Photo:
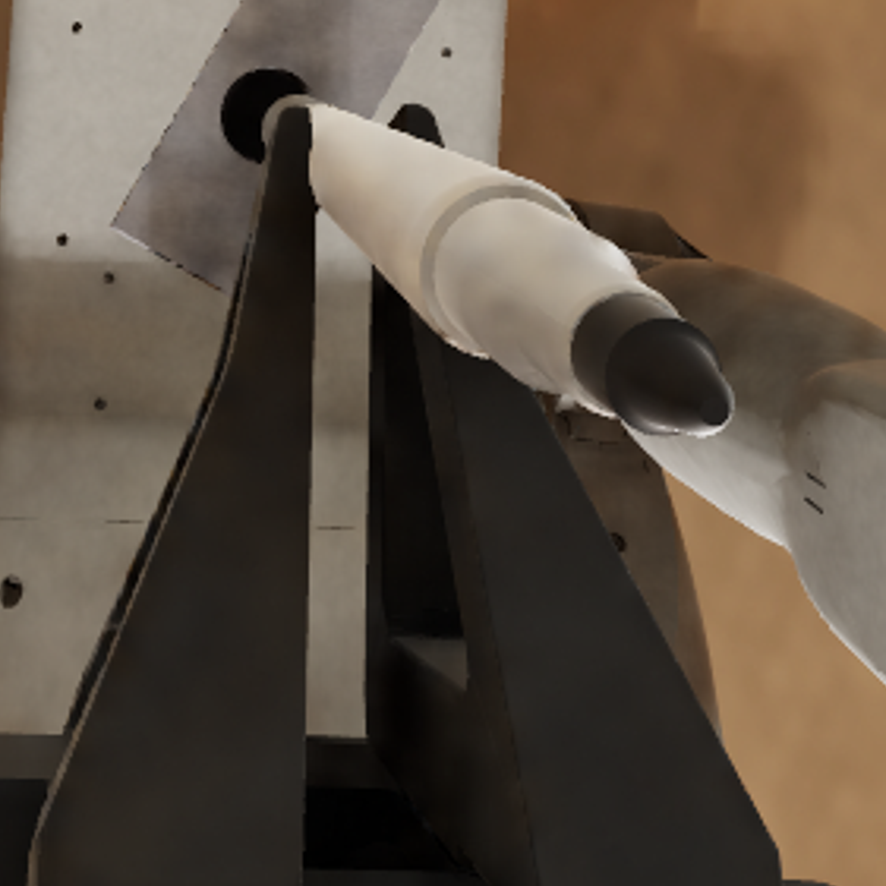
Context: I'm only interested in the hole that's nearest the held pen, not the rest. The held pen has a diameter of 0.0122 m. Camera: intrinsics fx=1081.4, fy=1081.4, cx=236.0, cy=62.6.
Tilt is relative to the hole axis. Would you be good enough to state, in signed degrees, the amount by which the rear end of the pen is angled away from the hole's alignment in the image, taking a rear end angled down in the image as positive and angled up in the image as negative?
+2°
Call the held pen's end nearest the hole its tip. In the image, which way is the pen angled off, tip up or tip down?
Tip up
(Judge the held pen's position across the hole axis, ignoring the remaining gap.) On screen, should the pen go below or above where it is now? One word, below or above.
above
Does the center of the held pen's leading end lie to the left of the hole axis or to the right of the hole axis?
Right
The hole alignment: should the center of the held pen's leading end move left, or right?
Left
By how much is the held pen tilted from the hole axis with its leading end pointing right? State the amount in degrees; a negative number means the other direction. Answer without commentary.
-1
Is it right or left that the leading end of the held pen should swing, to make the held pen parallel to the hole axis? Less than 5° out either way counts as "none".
none
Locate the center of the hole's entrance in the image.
(269, 115)
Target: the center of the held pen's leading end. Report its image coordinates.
(295, 129)
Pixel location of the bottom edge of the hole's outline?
(269, 165)
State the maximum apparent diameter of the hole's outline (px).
98 px
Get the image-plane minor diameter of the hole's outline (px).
97 px
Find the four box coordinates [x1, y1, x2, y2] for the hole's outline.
[220, 67, 317, 164]
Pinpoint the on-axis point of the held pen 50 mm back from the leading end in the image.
(339, 159)
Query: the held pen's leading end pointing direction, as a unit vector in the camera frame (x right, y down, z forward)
[-0.06, -0.02, 1.00]
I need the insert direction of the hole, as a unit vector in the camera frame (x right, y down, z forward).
[-0.04, 0.03, 1.00]
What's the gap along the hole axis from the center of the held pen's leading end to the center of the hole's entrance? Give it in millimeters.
Can't tell exactly from nearly end-on: about 0 to 20 mm. A side view would settle it.
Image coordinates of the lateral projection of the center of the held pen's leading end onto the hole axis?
(273, 117)
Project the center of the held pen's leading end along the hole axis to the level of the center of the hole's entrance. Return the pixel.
(290, 127)
